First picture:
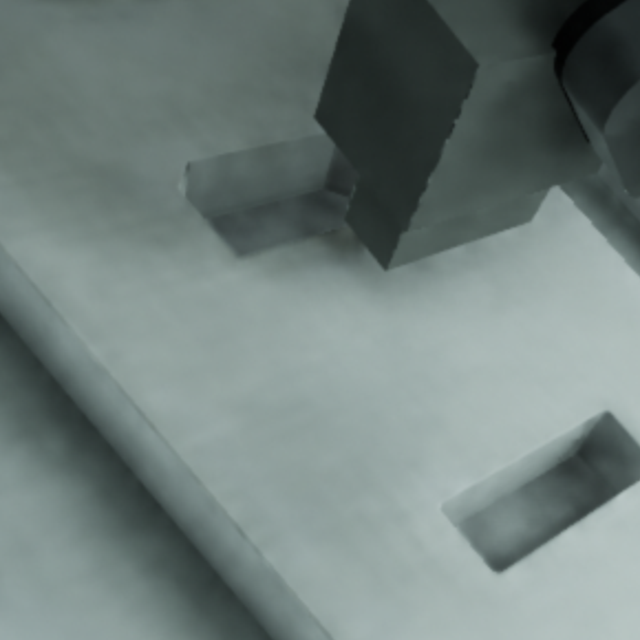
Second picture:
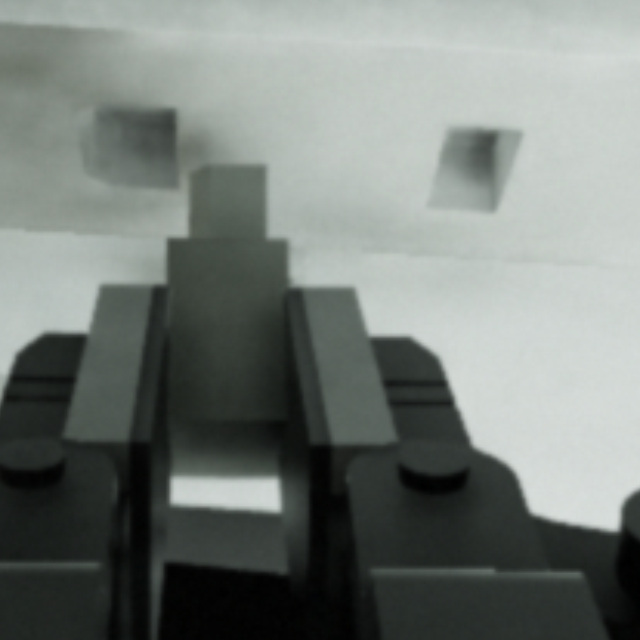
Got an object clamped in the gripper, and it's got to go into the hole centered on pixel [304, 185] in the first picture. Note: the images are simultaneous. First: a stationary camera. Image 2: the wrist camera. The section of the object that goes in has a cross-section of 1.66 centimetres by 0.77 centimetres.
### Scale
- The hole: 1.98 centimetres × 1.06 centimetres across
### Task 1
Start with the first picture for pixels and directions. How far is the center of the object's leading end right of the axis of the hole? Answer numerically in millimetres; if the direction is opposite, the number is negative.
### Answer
11.1

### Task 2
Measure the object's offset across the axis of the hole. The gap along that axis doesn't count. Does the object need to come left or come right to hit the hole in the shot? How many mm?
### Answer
Left, 11.1 mm

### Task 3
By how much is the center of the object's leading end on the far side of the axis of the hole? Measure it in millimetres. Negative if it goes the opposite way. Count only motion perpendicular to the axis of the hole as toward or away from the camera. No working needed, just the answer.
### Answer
-4.4

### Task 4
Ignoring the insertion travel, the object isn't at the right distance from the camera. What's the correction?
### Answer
Move it farther from the camera.

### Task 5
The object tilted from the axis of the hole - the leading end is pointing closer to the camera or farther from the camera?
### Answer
farther

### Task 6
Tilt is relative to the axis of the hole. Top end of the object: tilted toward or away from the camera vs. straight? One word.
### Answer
toward

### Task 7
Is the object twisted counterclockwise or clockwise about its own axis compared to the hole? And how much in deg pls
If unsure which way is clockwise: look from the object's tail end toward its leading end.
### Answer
0.5 deg clockwise

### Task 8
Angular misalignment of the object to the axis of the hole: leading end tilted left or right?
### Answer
left

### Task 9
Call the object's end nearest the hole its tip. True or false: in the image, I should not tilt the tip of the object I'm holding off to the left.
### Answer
True

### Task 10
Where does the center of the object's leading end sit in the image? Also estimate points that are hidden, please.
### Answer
(437, 211)

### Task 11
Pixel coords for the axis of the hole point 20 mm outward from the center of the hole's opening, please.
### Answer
(348, 12)

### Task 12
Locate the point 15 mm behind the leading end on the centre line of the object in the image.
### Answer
(491, 96)

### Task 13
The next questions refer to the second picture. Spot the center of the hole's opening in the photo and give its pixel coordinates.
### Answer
(129, 149)

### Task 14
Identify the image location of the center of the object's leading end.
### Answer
(227, 198)

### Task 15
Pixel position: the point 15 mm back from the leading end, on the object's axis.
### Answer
(226, 335)

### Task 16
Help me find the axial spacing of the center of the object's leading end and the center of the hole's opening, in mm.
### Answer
7.0

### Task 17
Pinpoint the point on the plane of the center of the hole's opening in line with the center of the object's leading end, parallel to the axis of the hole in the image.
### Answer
(232, 138)

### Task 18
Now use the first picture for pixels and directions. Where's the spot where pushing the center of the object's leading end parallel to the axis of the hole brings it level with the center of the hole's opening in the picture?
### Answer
(418, 260)
